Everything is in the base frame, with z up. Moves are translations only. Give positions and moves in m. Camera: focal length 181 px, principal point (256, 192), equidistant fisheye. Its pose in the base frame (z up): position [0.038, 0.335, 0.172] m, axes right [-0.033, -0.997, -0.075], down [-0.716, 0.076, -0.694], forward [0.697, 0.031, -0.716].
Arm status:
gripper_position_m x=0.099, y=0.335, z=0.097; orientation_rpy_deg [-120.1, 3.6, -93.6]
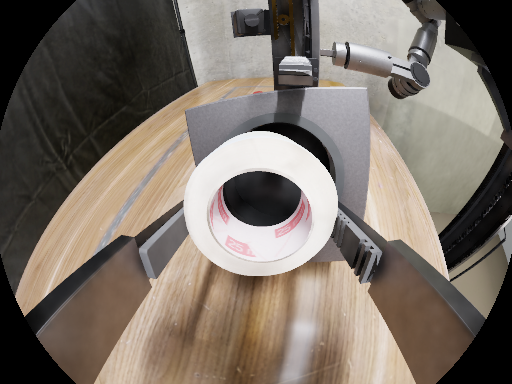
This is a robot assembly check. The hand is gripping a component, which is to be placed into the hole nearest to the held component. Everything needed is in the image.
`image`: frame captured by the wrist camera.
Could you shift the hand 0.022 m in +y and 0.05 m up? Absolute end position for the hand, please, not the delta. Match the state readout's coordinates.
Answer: x=0.099, y=0.357, z=0.147
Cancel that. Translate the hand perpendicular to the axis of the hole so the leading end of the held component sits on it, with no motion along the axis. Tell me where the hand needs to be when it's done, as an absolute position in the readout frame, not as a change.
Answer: x=0.099, y=0.326, z=0.101
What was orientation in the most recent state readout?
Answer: [-120.1, 3.6, -93.6]
